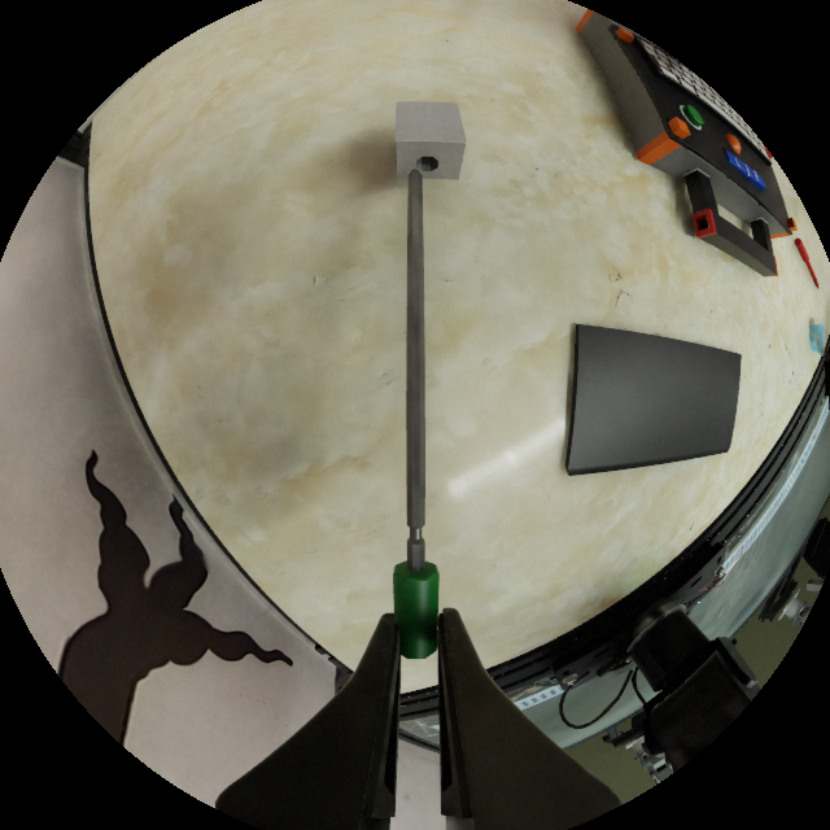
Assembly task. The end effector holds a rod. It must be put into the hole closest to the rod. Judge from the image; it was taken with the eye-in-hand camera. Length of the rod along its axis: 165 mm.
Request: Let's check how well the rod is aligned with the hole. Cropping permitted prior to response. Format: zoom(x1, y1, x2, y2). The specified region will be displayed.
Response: zoom(350, 110, 480, 240)
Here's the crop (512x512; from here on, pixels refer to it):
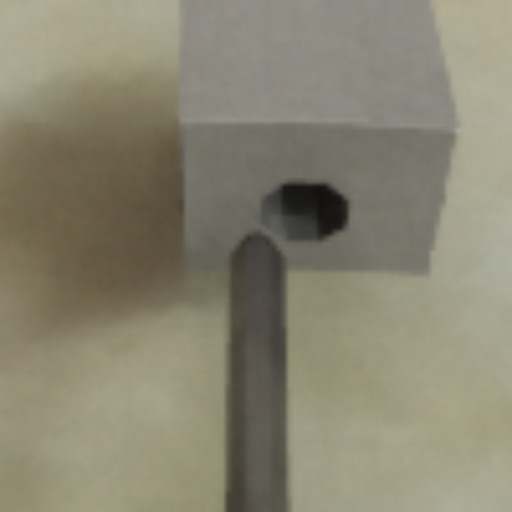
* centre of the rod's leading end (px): [256, 237]
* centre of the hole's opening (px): [304, 212]
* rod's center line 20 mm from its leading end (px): [256, 382]
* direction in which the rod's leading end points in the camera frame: [0.00, -1.00, 0.05]
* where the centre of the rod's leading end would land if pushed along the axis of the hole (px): [255, 202]
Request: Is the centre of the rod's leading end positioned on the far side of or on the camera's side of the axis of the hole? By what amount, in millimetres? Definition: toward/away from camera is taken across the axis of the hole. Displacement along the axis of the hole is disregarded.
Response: 1.8 mm to the camera's side
